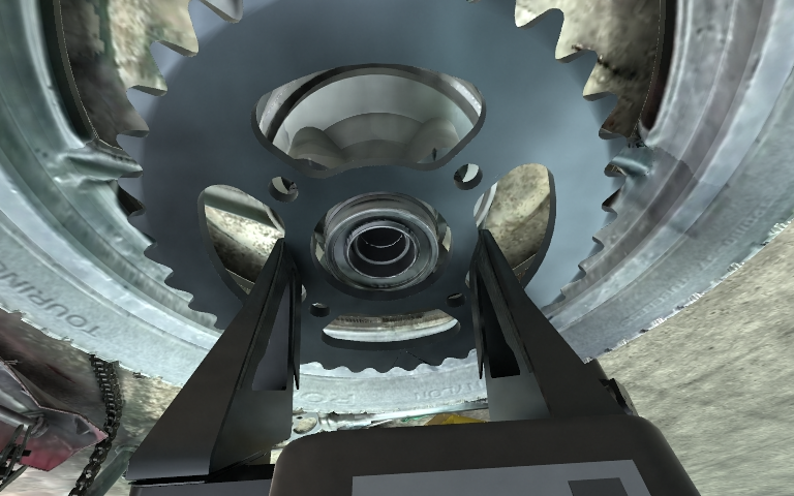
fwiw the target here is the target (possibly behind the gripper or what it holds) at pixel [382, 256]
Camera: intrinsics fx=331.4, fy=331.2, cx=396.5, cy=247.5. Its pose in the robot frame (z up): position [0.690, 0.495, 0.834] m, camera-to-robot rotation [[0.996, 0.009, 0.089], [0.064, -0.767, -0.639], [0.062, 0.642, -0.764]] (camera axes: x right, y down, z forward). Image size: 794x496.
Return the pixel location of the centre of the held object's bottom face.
(382, 244)
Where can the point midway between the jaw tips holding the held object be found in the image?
(382, 243)
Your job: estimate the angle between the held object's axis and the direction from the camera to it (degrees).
38.9°
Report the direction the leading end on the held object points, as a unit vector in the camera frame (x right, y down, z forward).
[-0.05, -0.64, 0.77]
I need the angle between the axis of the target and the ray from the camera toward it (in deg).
41.5°
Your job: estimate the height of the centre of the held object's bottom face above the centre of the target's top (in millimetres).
9 mm
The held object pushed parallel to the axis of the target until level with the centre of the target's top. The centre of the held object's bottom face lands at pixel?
(382, 232)
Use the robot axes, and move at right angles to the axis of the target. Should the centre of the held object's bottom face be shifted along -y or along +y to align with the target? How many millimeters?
-y, 14 mm
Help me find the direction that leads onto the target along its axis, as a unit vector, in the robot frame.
[0.00, 0.00, -1.00]
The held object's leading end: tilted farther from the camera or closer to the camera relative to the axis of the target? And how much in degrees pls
farther, 0.5°
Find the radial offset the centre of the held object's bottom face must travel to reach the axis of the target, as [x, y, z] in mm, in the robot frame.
[0.7, -14.4, 0.0]
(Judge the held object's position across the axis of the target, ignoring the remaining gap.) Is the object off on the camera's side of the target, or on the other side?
the camera's side
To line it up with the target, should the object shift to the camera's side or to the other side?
the other side
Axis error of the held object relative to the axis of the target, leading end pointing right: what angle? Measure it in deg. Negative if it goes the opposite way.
+0.6
